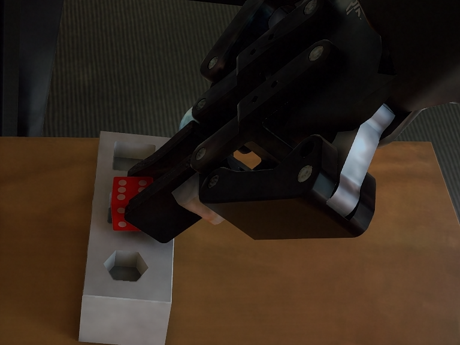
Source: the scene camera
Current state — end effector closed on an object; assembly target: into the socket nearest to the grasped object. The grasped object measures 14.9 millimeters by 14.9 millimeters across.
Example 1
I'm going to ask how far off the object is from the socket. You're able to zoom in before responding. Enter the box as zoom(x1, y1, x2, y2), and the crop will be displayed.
zoom(60, 170, 190, 300)
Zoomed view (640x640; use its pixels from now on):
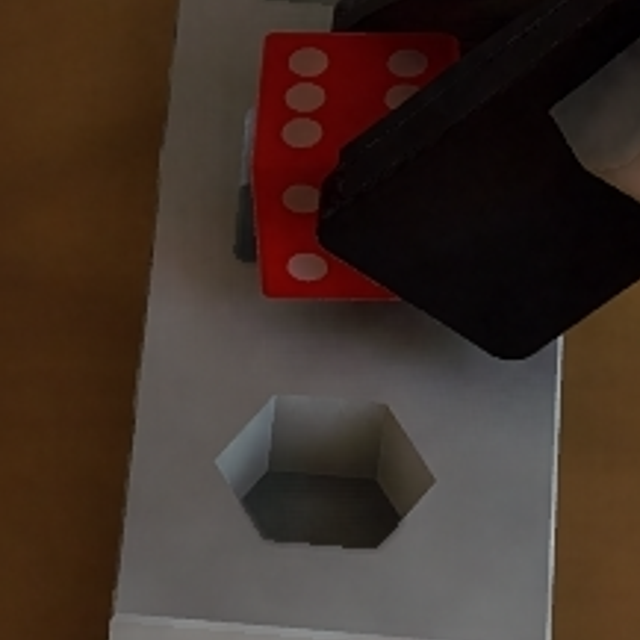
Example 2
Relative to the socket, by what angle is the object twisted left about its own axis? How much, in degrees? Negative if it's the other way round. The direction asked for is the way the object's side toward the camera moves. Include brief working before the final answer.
Across its leading end, its midline runs from (267, 232) to (460, 234)
Matched to the socket, that would run from (267, 232) to (460, 233)
So it's rolled about 0°
=> 0
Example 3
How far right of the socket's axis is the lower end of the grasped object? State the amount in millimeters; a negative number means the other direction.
1.7
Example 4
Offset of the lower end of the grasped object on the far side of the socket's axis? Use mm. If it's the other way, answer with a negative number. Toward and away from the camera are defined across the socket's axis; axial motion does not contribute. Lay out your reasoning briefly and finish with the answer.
Leading end at (363, 233), socket at (346, 191)
Gap along the axis ≈ 3.6 mm
Pushed straight in, it lands at (359, 264)
Its miss has a component of 70.8 px towards the camera
Scale that way ≈ 9.37 px/mm
Offset = 70.8 / 9.37 = 7.6 mm
=> -7.6
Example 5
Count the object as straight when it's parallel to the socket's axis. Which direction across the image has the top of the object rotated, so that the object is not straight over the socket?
Left
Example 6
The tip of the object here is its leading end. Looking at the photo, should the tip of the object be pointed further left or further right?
It should be pointed further left.
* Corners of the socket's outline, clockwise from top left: (247, 105), (457, 125), (448, 280), (232, 260)
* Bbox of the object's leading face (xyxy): [260, 163, 464, 304]
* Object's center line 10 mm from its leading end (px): (357, 142)
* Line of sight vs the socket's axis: 43°
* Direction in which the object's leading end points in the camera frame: [-0.01, 0.71, 0.70]
